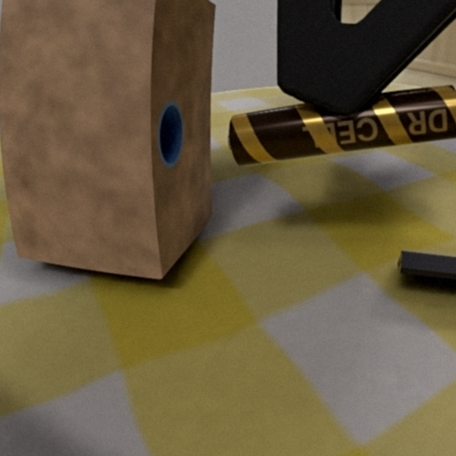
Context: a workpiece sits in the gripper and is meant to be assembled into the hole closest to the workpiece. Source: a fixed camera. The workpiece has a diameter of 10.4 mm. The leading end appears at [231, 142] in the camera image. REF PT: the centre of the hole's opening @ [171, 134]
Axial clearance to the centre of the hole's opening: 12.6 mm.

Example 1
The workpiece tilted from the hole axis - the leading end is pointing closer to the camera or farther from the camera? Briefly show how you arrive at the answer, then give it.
If it were straight, the workpiece would be seen about 76° from end-on
It's seen about 70° from end-on
Its tail end leans 76 - 70 = 6° closer to the camera, so its leading end points farther from the camera
=> Farther
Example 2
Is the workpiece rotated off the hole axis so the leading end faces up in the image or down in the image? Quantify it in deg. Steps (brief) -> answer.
Leading end at [231, 142]
30 mm back along its center line: [382, 119]
If it were straight, that would be at [382, 148]
The difference has a component of 28.5 px up in the image
At about 5.17 px/mm, that's 28.5 / 5.17 = 5.5 mm
Its tail end leans asin(5.5 / 30) = 11° that way, so its leading end points down in the image
=> Down, 11°
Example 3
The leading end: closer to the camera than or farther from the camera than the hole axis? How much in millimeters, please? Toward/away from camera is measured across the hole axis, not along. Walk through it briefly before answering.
Leading end at [231, 142], hole at [171, 134]
Gap along the axis ≈ 12.6 mm
Pushed straight in, it lands at [173, 140]
Its miss has a component of 1.8 px farther from the camera
Scale that way ≈ 1.84 px/mm
Offset = 1.8 / 1.84 = 1.0 mm
=> Farther, 1.0 mm
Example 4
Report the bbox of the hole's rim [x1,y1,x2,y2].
[159, 105, 182, 163]
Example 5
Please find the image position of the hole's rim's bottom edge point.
[170, 163]
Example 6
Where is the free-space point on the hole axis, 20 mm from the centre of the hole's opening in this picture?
[267, 136]
